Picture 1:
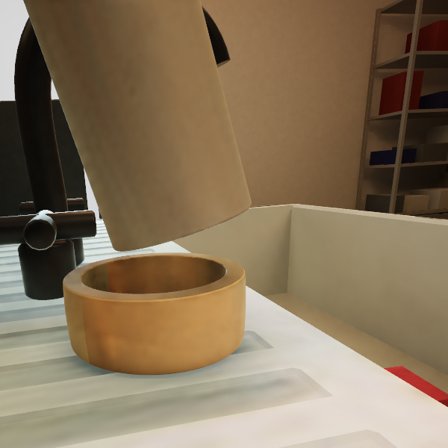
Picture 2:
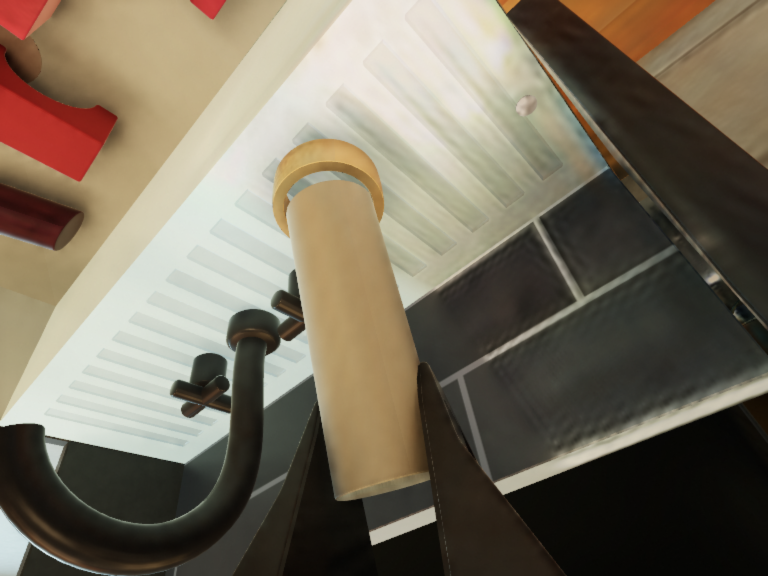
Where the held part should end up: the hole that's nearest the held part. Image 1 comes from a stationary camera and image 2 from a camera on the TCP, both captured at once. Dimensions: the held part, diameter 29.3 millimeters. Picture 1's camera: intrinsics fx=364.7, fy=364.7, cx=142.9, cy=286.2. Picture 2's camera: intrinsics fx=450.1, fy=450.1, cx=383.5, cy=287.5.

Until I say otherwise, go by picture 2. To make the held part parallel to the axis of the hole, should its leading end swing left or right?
Right
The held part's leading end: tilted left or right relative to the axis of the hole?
Left
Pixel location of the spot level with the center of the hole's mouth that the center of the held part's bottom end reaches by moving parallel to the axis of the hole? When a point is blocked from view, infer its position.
(328, 192)
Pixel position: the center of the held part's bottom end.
(330, 209)
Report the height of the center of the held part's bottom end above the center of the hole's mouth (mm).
10.2 mm
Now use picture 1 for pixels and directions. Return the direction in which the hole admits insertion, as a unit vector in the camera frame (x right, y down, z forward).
[0.06, 0.95, 0.29]
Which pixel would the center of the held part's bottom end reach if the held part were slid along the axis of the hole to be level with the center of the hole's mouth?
(182, 274)
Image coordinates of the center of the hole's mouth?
(152, 270)
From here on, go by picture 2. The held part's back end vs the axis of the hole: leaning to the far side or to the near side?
Far side
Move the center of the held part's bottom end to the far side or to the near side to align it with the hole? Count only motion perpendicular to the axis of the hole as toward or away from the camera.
Far side
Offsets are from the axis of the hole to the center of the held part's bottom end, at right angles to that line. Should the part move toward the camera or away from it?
away
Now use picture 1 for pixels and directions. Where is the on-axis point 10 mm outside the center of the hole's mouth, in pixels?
(150, 226)
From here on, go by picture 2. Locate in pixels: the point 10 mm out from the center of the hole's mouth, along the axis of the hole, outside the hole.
(330, 227)
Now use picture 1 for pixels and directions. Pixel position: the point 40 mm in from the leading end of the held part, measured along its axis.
(115, 15)
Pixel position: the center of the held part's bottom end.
(180, 227)
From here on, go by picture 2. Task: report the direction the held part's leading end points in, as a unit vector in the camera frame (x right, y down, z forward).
[-0.23, -0.85, 0.47]
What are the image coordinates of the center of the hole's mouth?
(329, 210)
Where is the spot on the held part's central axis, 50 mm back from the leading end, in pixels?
(361, 344)
